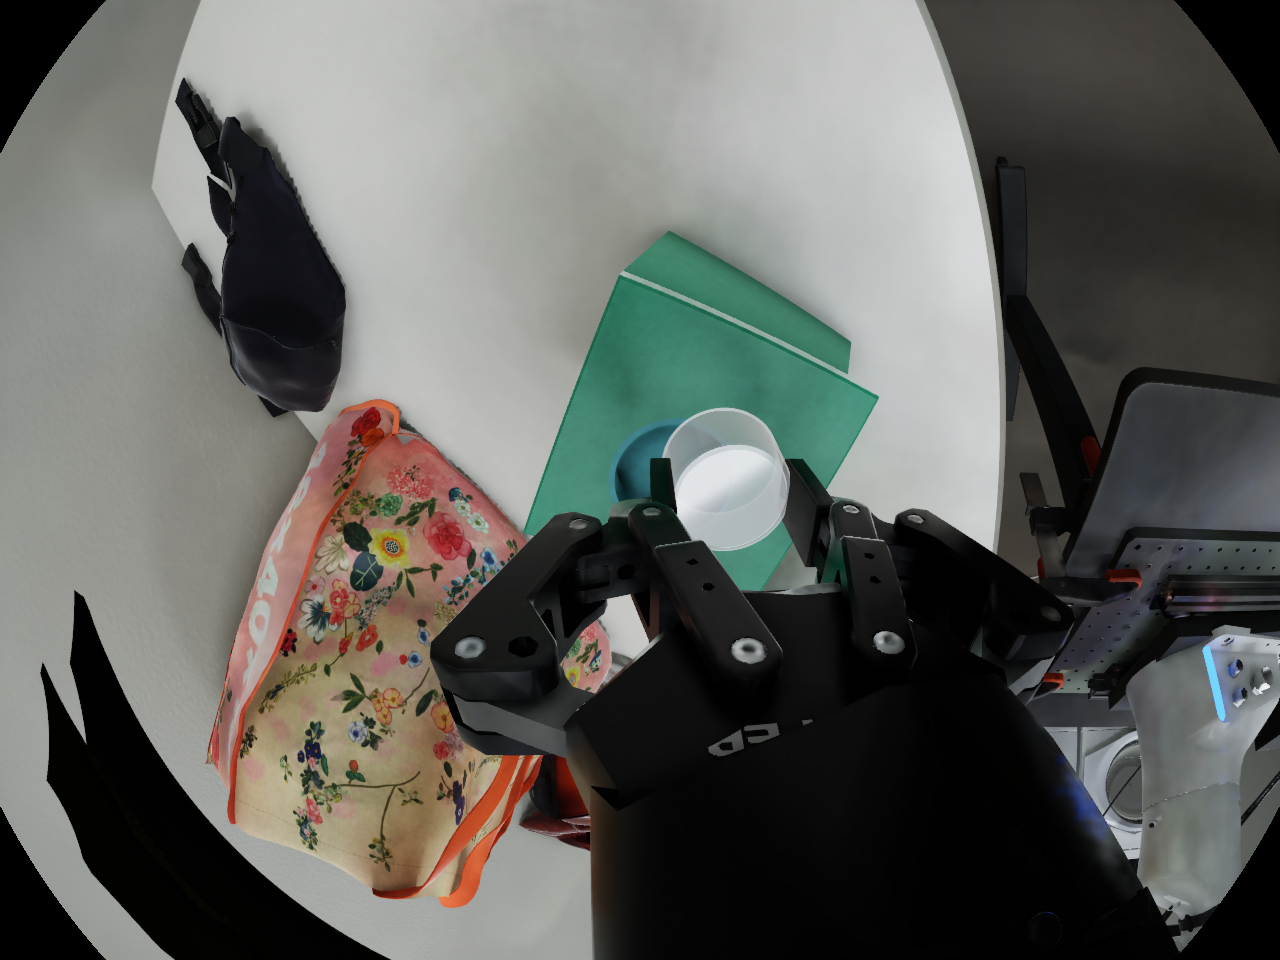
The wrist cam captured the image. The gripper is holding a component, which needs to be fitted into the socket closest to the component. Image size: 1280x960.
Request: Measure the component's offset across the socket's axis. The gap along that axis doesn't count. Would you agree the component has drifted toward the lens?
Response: Yes
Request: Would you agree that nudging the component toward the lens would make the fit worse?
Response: Yes
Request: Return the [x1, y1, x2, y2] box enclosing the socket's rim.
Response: [614, 425, 732, 532]
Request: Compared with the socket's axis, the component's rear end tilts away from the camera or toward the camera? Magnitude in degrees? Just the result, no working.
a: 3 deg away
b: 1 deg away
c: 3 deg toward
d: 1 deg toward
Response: a
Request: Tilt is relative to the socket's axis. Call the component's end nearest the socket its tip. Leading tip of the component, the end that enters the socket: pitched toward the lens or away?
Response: Toward the lens
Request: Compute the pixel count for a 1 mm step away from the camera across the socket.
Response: 2.3
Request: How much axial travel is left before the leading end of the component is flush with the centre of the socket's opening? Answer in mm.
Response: 3.7 mm
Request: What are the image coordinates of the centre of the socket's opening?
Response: (673, 481)
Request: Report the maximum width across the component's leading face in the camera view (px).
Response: 118
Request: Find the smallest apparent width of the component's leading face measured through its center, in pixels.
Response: 104
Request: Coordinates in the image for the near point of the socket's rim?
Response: (659, 426)
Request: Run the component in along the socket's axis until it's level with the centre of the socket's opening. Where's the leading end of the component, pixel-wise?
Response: (719, 459)
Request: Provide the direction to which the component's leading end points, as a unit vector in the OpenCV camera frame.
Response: [0.00, -0.49, 0.87]
